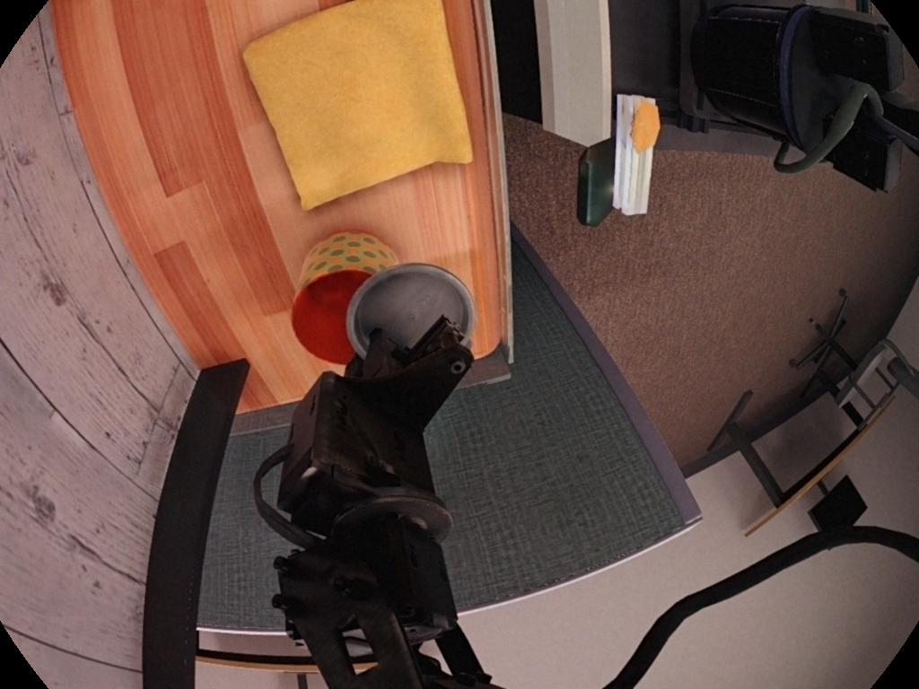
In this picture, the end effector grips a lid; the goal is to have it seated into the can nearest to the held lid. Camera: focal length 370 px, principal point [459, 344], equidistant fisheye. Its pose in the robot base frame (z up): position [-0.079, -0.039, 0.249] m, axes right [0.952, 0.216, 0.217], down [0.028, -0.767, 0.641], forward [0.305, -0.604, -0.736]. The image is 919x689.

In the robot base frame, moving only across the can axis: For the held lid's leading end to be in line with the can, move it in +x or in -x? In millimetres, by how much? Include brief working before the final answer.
Move right ≈ -32.4 mm, along [0.99, 0.15, 0.00]
Move away from the camera ≈ 4.3 mm, along [0.15, -0.99, 0.00]
x: -32.4 × 0.99 + 4.3 × 0.15 = -31.4 mm
Answer: -x, 31.4 mm

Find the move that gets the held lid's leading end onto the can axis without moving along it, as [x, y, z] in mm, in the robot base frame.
[-31.3, -9.3, 0.0]

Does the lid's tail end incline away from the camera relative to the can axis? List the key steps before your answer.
Leading end at [410, 317]
10 mm back along its center line: [412, 328]
If it were straight, that would be at [413, 329]
The difference has a component of 1.1 px toward the camera
At about 1.59 px/mm, that's 1.1 / 1.59 = 0.7 mm
Its tail end leans asin(0.7 / 10) = 4° that way, so its leading end points away from the camera
Answer: No

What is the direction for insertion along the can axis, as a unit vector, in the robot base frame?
[0.00, 0.00, -1.00]

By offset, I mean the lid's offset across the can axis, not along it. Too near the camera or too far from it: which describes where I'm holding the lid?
Too near the camera.

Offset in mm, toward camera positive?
4.3 mm

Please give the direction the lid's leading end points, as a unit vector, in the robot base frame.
[0.02, -0.07, -1.00]

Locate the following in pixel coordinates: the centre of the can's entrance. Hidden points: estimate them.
[349, 322]

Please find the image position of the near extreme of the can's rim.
[343, 271]

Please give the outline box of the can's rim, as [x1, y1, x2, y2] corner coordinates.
[293, 271, 406, 364]

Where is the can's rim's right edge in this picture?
[406, 317]

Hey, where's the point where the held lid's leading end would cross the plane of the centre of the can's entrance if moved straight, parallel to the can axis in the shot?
[409, 310]

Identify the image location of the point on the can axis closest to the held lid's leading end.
[349, 329]

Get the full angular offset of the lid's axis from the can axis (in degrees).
4°
